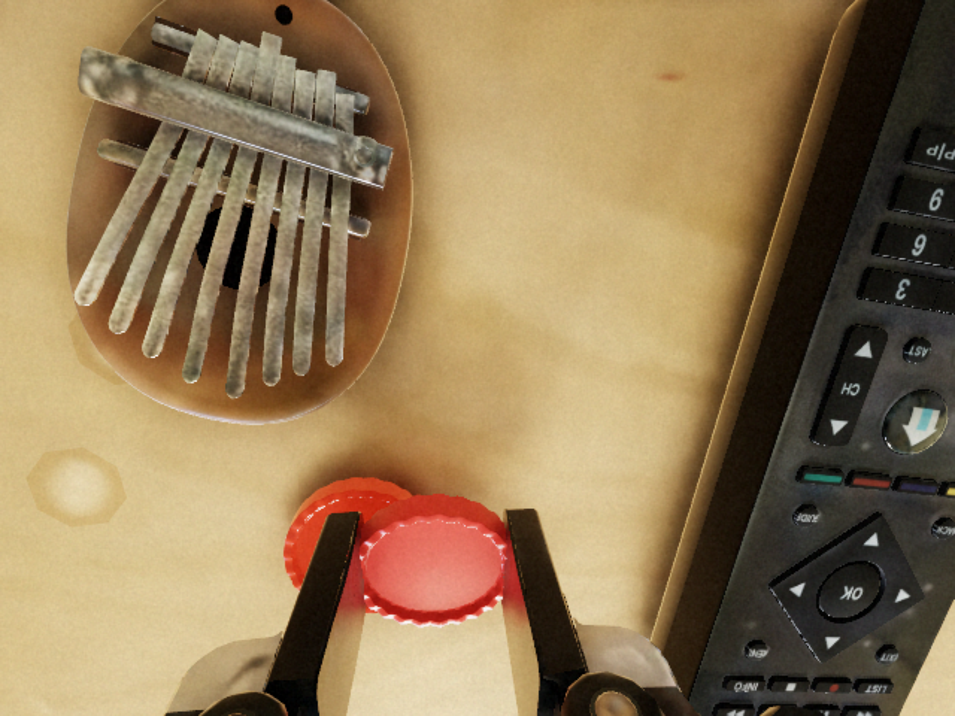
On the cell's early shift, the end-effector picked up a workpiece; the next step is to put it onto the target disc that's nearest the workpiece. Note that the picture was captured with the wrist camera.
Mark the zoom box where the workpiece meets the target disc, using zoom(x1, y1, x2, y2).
zoom(160, 220, 650, 710)
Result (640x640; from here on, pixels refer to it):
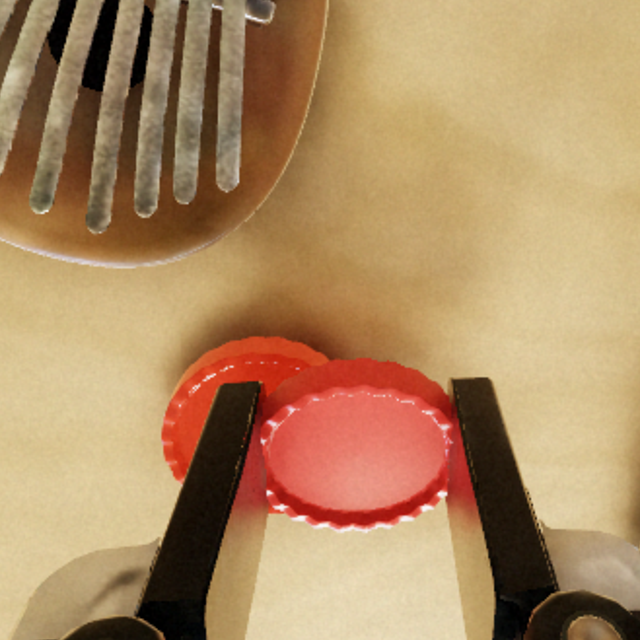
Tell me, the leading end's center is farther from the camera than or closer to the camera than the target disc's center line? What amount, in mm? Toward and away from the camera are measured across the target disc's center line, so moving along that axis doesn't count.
Closer, 7 mm
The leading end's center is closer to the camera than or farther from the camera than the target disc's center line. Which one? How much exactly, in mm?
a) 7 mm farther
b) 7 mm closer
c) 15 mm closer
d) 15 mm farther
b
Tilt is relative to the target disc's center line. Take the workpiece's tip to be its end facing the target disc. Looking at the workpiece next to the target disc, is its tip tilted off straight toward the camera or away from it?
Its tip is tilted off toward the camera.
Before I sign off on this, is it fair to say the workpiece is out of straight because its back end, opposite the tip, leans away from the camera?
Yes
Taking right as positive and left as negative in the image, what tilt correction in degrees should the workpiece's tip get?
-2°
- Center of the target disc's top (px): (259, 439)
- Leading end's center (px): (358, 432)
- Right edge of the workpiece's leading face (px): (458, 436)
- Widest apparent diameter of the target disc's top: 196 px
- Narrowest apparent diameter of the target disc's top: 164 px
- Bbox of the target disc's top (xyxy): [160, 353, 355, 518]
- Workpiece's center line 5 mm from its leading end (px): (357, 459)
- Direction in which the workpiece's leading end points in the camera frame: [-0.06, -0.47, 0.88]
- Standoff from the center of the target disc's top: 7 mm
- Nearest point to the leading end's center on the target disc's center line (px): (254, 469)
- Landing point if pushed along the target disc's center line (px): (356, 404)
